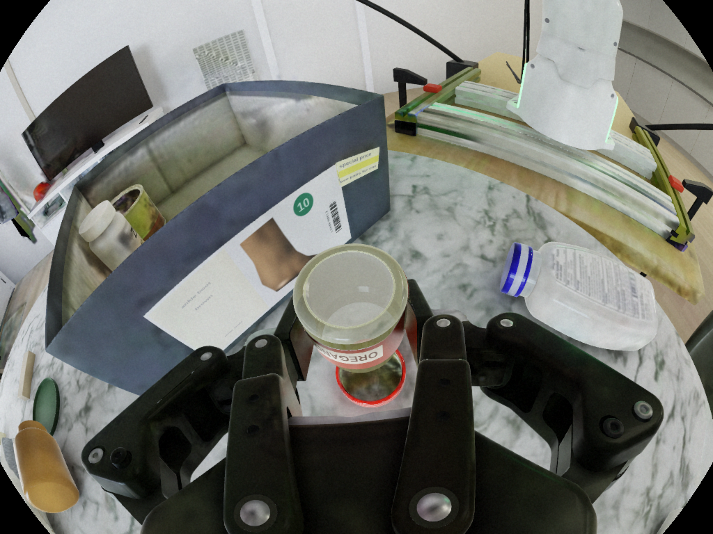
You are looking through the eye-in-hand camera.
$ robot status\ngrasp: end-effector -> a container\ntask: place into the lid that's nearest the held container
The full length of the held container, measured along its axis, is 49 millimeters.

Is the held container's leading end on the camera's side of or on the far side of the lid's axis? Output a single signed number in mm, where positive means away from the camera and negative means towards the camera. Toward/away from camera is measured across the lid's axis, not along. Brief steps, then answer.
Leading end at [360, 335], lid at [370, 370]
Gap along the axis ≈ 35.4 mm
Pushed straight in, it lands at [366, 356]
Its miss has a component of 13.7 px away from the camera
Scale that way ≈ 1.5 px/mm
Offset = 13.7 / 1.5 = 9.1 mm
Final answer: 9.1
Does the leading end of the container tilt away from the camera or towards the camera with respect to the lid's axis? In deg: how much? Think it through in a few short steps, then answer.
Leading end at [360, 335]
30 mm back along its center line: [353, 308]
If it were straight, that would be at [352, 308]
The difference has a component of 0.5 px towards the camera
At about 2.05 px/mm, that's 0.5 / 2.05 = 0.2 mm
Its top leans asin(0.2 / 30) = 0° that way
Final answer: 0°
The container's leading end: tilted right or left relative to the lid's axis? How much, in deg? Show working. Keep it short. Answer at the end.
Leading end at [360, 335]
30 mm back along its center line: [353, 308]
If it were straight, that would be at [352, 308]
The difference has a component of 1.4 px right
At about 2.36 px/mm, that's 1.4 / 2.36 = 0.6 mm
Its top leans asin(0.6 / 30) = 1° that way, so its leading end points left
Final answer: 1° left
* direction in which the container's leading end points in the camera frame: [0.10, 0.59, 0.80]
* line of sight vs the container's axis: 23°
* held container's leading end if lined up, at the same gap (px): [364, 351]
